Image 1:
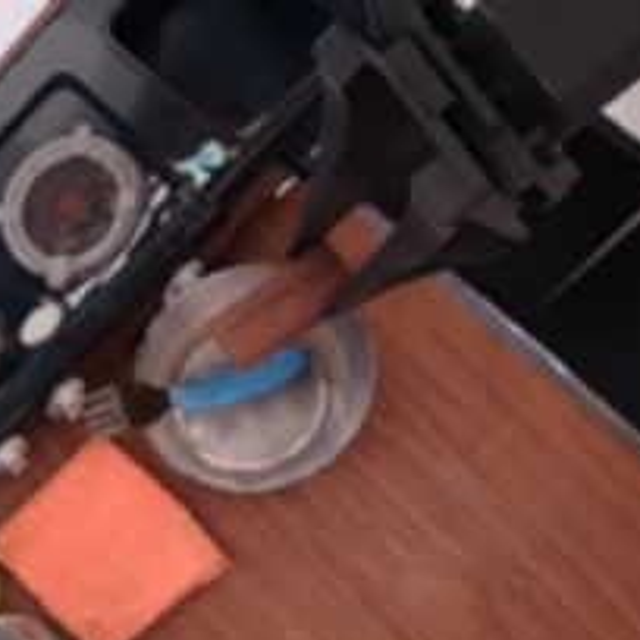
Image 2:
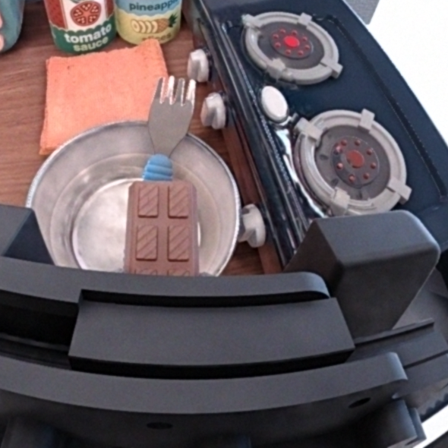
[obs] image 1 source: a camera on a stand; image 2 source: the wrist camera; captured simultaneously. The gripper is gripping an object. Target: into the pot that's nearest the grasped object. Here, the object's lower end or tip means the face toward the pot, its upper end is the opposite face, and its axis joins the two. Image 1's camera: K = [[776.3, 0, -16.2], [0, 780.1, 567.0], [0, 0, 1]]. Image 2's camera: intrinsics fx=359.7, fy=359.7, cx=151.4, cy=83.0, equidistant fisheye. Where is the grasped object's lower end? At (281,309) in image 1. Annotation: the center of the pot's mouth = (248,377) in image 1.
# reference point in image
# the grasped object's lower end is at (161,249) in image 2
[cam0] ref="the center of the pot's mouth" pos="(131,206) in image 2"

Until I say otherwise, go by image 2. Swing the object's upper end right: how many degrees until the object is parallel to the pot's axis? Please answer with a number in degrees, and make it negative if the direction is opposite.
-1
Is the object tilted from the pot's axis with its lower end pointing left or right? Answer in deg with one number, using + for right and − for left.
-1
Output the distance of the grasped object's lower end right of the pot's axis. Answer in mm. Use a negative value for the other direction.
+13
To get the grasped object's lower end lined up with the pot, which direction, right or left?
left
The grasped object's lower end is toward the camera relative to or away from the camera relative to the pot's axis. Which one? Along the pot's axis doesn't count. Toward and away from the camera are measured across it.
toward
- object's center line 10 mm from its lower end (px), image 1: (281,302)
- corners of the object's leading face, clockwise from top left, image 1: (202,323), (323,240), (364,295), (239,377)
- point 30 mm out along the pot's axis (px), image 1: (249,360)
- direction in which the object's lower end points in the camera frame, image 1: [0.32, 0.06, 0.94]
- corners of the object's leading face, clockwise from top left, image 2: (128,186), (196,187), (199,318), (120,317)
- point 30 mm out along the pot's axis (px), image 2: (127,181)
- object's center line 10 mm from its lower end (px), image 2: (162,243)
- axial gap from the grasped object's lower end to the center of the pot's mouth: 13 mm
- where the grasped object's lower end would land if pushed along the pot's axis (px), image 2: (161,256)
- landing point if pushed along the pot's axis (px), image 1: (279,318)
